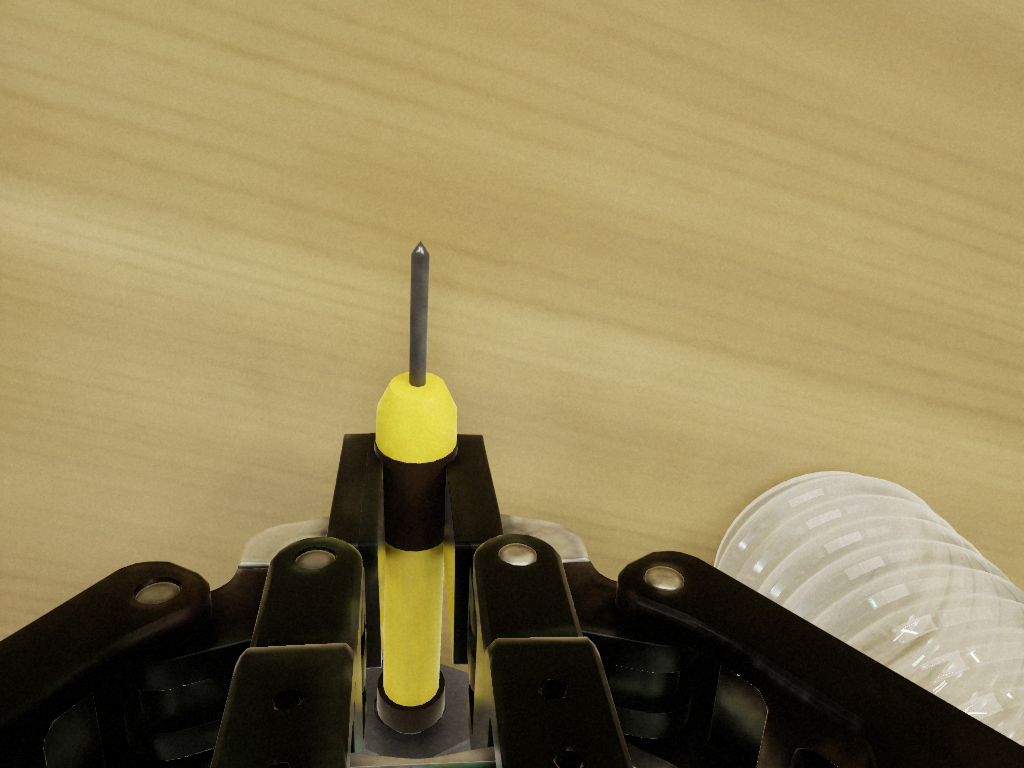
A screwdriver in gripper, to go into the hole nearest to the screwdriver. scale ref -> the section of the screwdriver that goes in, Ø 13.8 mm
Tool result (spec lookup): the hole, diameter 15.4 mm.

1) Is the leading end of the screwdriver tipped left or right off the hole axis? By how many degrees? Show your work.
Leading end at (410, 713)
50 mm back along its center line: (414, 526)
If it were straight, that would be at (418, 501)
The difference has a component of 2.5 px left
At about 5.5 px/mm, that's 2.5 / 5.5 = 0.5 mm
Its rear end leans asin(0.5 / 50) = 1° that way, so its leading end points right
=> 1 deg right
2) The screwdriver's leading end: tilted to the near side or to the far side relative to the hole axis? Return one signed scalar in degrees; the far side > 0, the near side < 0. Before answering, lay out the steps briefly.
If it were straight, the screwdriver would be seen about 48° from end-on
It's seen about 39° from end-on
Its rear end leans 48 - 39 = 9° to the near side, so its leading end points to the far side
=> 9
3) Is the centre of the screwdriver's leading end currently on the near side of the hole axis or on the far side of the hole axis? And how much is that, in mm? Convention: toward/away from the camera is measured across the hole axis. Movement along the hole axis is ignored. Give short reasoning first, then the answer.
Leading end at (410, 713), hole at (409, 705)
Gap along the axis ≈ 2.1 mm
Pushed straight in, it lands at (410, 721)
Its miss has a component of 16.8 px to the near side
Scale that way ≈ 3.38 px/mm
Offset = 16.8 / 3.38 = 5.0 mm
=> 5.0 mm to the near side
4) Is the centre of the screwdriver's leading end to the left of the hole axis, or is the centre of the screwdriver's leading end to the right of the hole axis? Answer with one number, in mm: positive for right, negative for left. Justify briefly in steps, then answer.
Leading end at (410, 713), hole at (409, 705)
Gap along the axis ≈ 2.1 mm
Pushed straight in, it lands at (410, 721)
Its miss has a component of 1.2 px right
Scale that way ≈ 4.77 px/mm
Offset = 1.2 / 4.77 = 0.3 mm
=> 0.3
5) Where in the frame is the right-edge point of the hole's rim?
(446, 704)
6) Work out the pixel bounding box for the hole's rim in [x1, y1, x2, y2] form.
[373, 680, 445, 731]
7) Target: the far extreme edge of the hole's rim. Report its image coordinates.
(410, 680)
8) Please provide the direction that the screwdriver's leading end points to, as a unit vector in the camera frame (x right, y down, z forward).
[-0.07, 0.86, 0.51]
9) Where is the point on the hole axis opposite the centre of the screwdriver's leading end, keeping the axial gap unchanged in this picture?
(410, 697)
